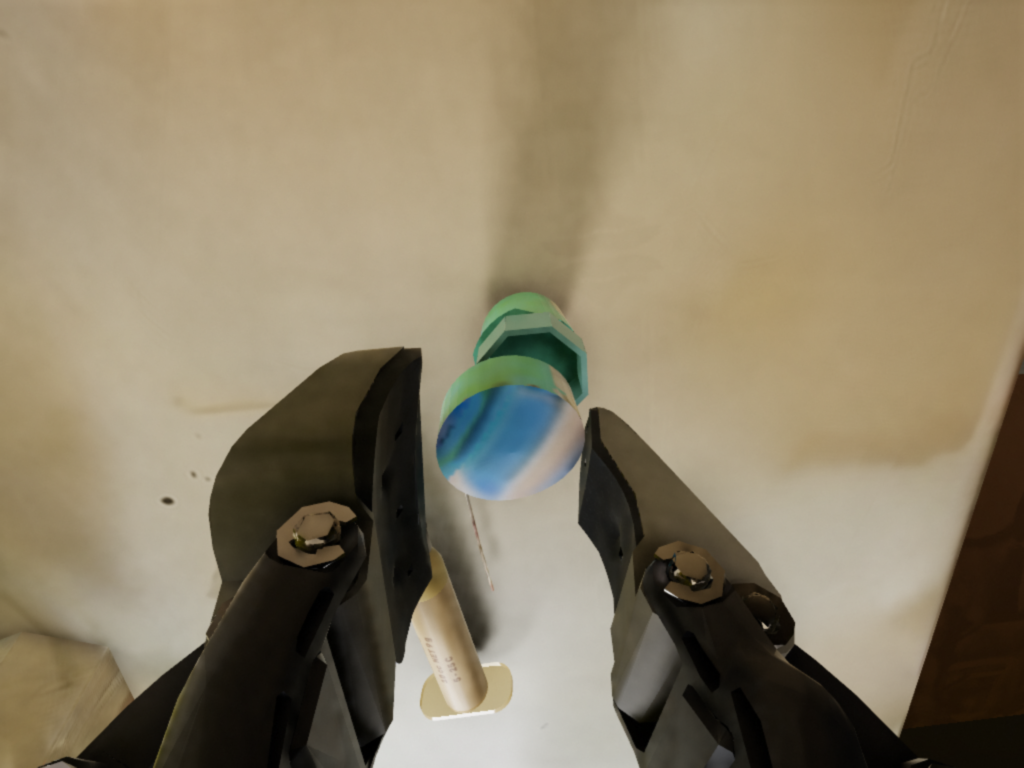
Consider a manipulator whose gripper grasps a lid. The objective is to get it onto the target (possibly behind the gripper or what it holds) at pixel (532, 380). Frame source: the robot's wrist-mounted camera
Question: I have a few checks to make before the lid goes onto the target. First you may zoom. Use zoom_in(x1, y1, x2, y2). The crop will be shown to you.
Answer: zoom_in(390, 200, 680, 490)
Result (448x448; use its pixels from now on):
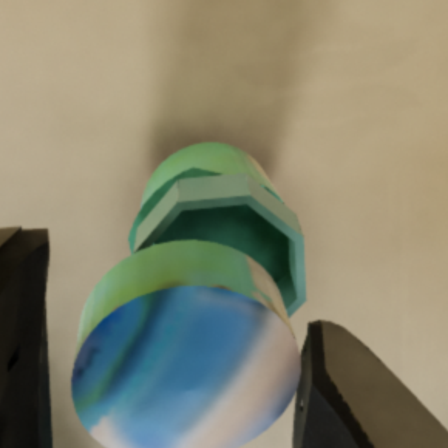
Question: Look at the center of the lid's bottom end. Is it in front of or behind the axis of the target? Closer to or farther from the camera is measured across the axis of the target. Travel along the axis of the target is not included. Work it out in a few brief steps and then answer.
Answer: Leading end at [180, 331], target at [220, 278]
Gap along the axis ≈ 6.1 mm
Pushed straight on, it lands at [181, 311]
Its miss has a component of 31.9 px away from the viewer
Scale that way ≈ 5.63 px/mm
Offset = 31.9 / 5.63 = 5.7 mm
Final answer: Behind
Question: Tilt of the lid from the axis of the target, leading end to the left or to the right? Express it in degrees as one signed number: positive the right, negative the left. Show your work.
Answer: Leading end at [180, 331]
10 mm back along its center line: [180, 371]
If it were straight, that would be at [180, 367]
The difference has a component of 0.3 px to the right
At about 7.1 px/mm, that's 0.3 / 7.1 = 0.0 mm
Its back end leans asin(0.0 / 10) = 0° that way
Final answer: 0
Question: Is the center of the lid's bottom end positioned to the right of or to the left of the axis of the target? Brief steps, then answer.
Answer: Leading end at [180, 331], target at [220, 278]
Gap along the axis ≈ 6.1 mm
Pushed straight on, it lands at [181, 311]
Its miss has a component of 40.9 px to the left
Scale that way ≈ 6.36 px/mm
Offset = 40.9 / 6.36 = 6.4 mm
Final answer: Left
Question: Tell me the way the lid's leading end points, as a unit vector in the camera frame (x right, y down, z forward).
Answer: [-0.01, -0.52, 0.86]
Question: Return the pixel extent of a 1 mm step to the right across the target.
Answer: 6.4
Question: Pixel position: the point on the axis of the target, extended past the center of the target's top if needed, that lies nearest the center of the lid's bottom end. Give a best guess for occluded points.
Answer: [222, 296]
